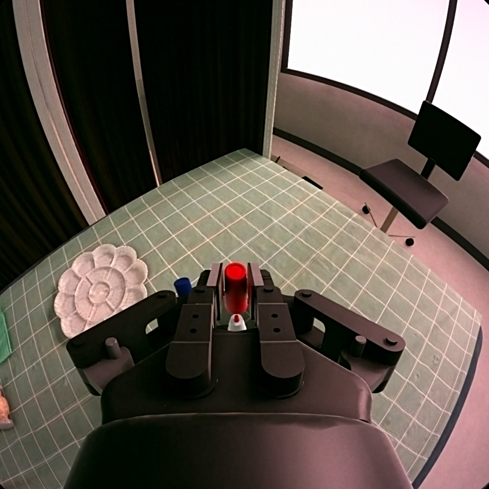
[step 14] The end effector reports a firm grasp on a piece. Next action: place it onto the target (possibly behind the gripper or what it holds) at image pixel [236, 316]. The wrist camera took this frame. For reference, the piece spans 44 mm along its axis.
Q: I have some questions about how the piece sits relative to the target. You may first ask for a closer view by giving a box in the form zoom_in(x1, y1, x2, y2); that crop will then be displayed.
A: zoom_in(170, 260, 270, 360)
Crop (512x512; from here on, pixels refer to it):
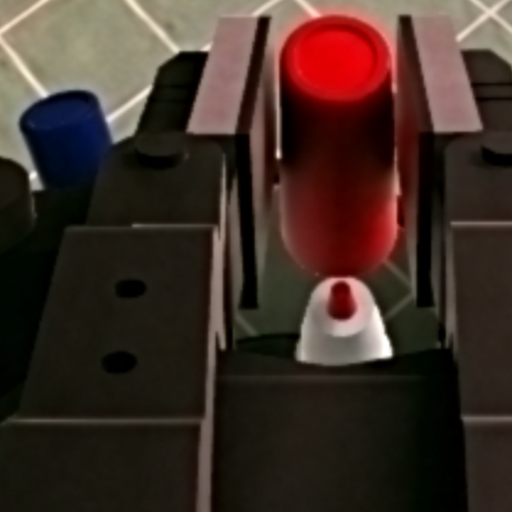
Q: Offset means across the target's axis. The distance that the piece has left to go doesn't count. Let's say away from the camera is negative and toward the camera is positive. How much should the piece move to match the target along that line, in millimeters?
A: +8.2 mm
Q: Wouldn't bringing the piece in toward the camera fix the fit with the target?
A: Yes
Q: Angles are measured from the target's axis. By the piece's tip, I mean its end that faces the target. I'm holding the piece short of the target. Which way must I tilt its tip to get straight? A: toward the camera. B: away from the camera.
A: B
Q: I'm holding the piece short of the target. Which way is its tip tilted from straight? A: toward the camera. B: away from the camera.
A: A
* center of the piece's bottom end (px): (339, 226)
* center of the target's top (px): (341, 290)
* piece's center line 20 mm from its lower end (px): (337, 159)
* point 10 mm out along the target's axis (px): (340, 264)
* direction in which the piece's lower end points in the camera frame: [-0.02, 0.66, 0.75]
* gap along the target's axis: 5.1 mm
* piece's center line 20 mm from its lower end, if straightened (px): (336, 166)
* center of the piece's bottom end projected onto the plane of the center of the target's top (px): (339, 240)
